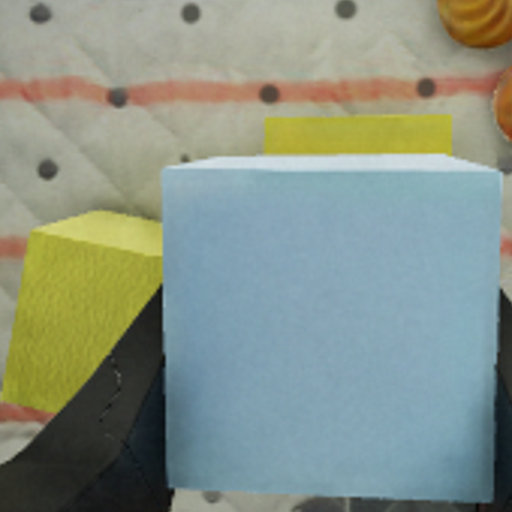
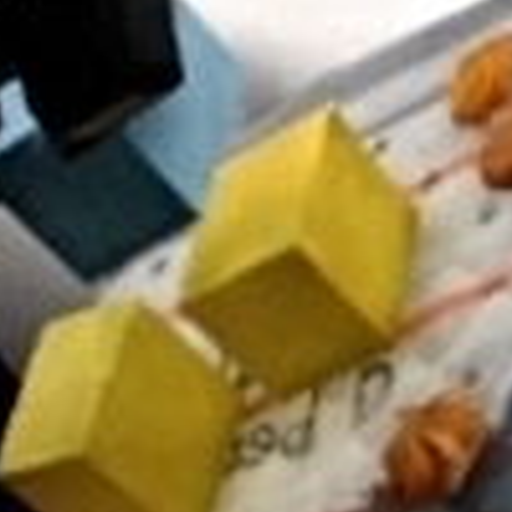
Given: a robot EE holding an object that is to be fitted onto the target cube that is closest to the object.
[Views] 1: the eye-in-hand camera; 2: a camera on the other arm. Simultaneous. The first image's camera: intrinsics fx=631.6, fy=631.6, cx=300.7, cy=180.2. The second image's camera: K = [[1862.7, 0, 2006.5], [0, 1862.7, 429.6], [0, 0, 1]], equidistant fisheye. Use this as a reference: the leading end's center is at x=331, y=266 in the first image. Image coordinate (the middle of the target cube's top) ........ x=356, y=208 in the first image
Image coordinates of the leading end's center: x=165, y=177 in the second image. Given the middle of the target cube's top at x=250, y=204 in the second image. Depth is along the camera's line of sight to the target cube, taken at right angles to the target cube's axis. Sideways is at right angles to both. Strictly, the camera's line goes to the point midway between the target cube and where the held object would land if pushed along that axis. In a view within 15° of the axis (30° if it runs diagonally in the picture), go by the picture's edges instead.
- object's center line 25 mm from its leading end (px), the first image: x=330, y=289
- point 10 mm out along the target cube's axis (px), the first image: x=357, y=211
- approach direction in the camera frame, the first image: [0.05, -0.06, 1.00]
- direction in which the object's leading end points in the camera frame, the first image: [0.05, -0.08, 1.00]
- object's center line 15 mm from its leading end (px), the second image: x=137, y=149
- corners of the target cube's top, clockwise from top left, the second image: x=210, y=169, x=332, y=102, x=297, y=242, x=172, y=309
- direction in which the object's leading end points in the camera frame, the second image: [-0.03, 0.49, 0.87]
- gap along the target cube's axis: 34.0 mm
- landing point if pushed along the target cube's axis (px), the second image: x=227, y=242
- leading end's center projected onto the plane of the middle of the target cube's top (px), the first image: x=331, y=246
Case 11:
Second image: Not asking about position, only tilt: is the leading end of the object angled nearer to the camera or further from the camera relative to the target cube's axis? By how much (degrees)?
1° further
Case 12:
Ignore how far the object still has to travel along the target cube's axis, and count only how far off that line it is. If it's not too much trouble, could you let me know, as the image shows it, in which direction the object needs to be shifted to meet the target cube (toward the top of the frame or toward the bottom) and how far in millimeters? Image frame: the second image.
Toward the top of the frame, 14.5 mm
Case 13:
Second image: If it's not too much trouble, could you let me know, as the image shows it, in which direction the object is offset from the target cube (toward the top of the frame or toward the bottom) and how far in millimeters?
Toward the bottom of the frame, 14.5 mm
